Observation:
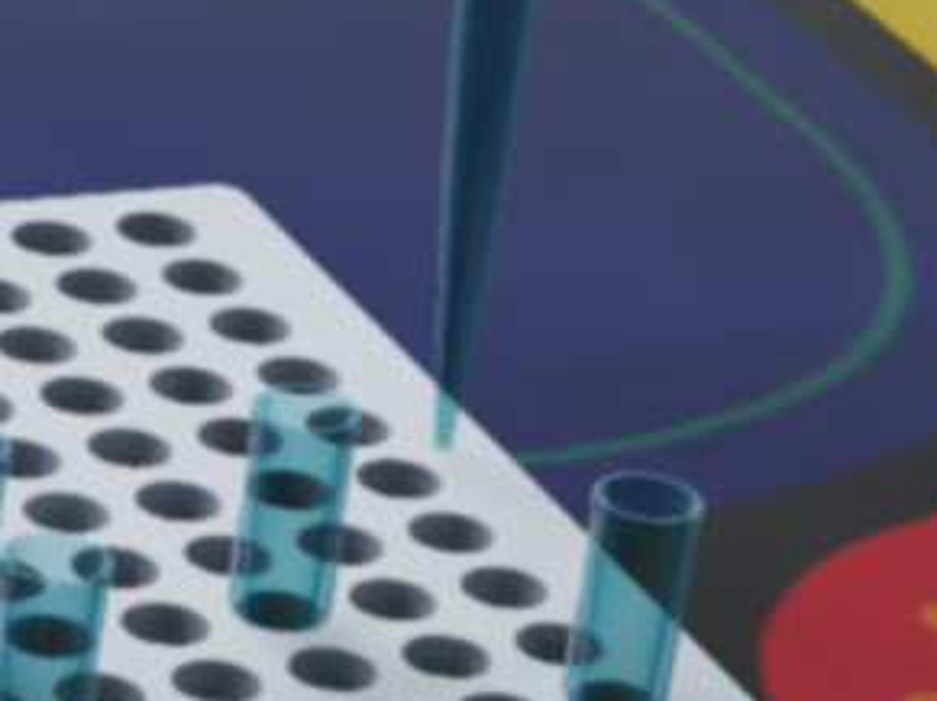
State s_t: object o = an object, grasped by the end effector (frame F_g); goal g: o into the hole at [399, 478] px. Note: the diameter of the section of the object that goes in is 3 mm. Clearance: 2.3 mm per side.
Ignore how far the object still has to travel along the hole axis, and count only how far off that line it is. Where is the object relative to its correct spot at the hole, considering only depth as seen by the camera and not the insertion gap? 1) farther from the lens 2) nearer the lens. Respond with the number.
1
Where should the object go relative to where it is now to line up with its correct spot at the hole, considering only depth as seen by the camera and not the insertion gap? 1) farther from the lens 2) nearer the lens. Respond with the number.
2
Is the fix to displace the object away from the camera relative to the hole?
No
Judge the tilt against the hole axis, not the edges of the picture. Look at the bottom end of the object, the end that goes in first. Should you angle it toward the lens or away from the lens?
away
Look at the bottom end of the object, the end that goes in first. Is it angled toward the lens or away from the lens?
toward
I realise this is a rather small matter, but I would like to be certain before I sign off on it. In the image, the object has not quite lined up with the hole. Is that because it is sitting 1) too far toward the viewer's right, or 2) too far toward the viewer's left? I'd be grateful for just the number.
1
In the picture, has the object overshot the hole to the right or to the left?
It has overshot to the right.
